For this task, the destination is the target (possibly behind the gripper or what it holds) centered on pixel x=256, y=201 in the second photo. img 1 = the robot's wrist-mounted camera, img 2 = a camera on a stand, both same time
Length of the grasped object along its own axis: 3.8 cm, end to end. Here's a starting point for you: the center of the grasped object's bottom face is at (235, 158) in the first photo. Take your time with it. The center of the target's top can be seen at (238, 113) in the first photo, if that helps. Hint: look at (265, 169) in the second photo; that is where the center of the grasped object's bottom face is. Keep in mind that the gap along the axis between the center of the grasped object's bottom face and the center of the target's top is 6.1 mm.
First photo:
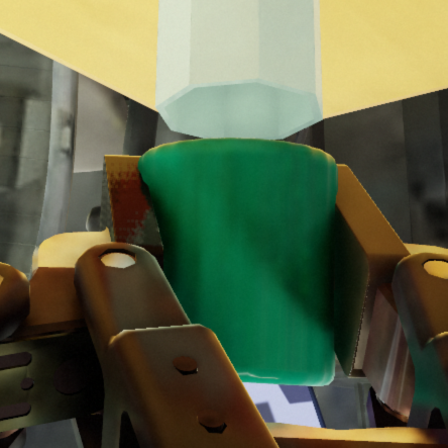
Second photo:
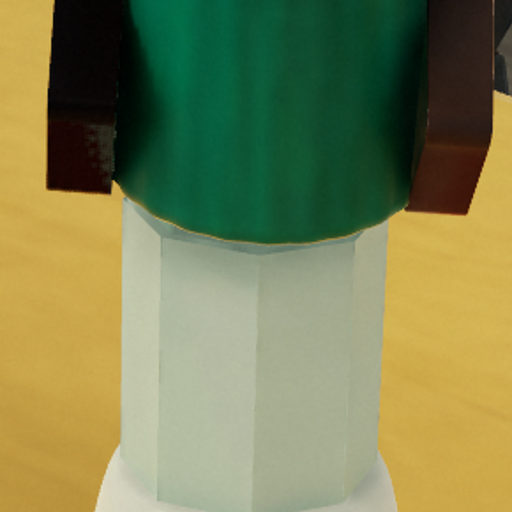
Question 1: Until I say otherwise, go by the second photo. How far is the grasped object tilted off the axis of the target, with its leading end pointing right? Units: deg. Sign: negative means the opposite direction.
-1

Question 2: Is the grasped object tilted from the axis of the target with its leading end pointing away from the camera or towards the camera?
away

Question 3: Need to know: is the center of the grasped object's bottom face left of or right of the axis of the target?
right

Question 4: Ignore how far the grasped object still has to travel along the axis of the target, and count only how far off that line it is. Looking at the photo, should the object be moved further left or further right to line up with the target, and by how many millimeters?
Further left, 1 mm

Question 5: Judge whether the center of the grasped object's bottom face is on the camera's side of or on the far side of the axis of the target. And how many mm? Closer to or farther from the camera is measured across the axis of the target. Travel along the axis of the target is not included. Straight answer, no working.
camera's side, 6 mm
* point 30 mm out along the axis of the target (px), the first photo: (239, 284)
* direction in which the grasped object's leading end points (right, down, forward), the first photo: [0.06, -0.98, 0.21]
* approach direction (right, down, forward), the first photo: [0.06, -0.94, 0.34]
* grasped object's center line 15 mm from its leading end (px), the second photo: (271, 45)
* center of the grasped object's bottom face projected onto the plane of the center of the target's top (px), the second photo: (263, 221)
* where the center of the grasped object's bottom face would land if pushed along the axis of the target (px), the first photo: (235, 126)

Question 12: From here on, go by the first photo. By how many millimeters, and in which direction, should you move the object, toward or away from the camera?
6 mm toward the camera

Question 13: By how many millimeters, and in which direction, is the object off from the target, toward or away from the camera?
6 mm away from the camera

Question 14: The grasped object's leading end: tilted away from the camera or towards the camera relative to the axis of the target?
towards

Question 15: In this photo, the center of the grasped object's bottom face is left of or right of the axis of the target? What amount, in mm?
left, 1 mm
